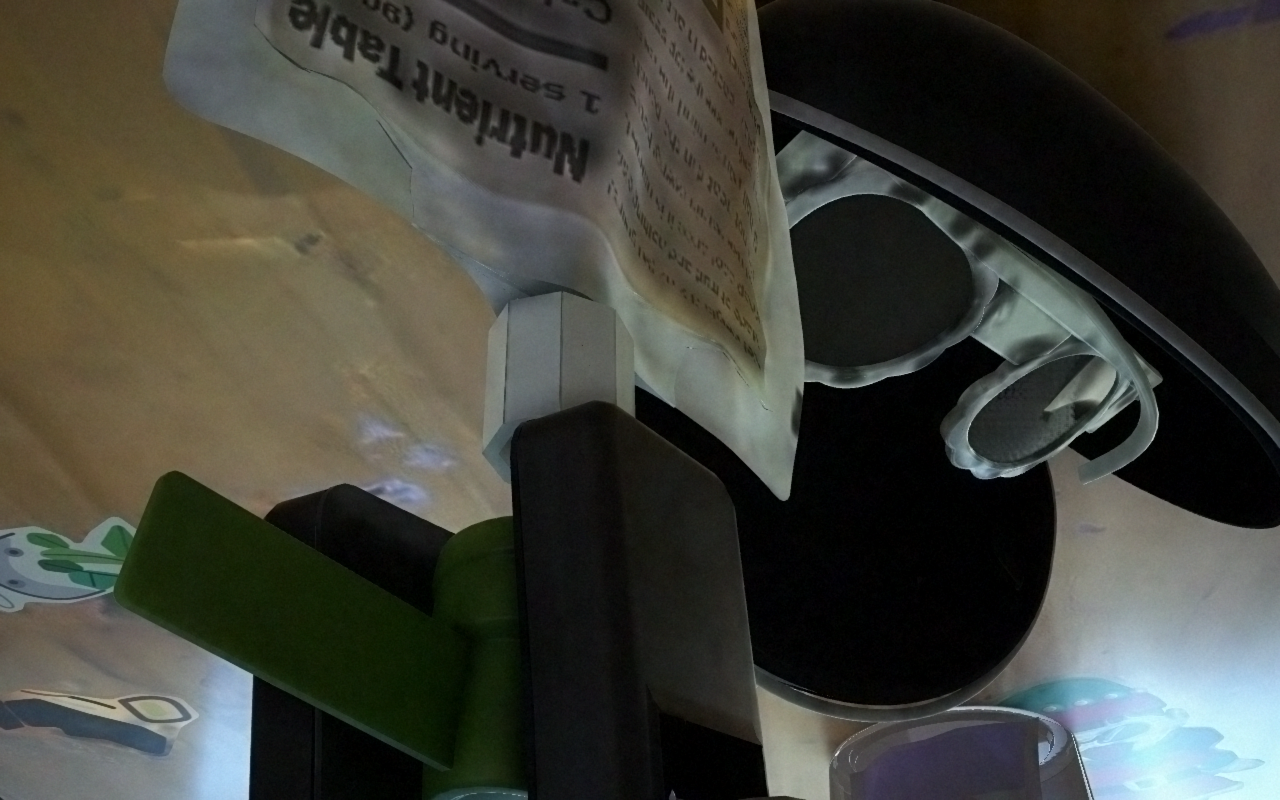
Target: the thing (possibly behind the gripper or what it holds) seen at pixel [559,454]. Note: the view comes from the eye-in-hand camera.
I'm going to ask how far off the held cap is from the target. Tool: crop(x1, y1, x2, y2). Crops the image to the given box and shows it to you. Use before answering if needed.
crop(230, 180, 850, 800)
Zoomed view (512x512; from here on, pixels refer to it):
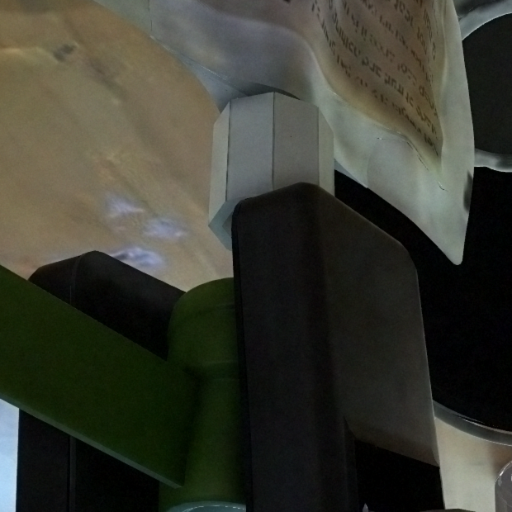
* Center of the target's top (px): (272, 227)
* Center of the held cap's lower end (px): (268, 326)
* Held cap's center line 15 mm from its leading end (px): (240, 474)
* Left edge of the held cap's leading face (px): (173, 313)
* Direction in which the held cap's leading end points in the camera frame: [0.12, -0.78, 0.61]
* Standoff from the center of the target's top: 10.8 mm
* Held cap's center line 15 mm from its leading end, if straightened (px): (266, 479)
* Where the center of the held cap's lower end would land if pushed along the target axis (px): (269, 230)
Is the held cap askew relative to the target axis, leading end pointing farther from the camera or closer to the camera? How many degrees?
Farther, 2.3°
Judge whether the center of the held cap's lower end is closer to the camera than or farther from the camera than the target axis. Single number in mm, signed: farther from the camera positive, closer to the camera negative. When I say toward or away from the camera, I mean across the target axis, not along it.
0.7
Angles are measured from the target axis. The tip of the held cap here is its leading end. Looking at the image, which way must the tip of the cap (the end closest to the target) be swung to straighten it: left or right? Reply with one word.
left
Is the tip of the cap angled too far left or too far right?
Too far right
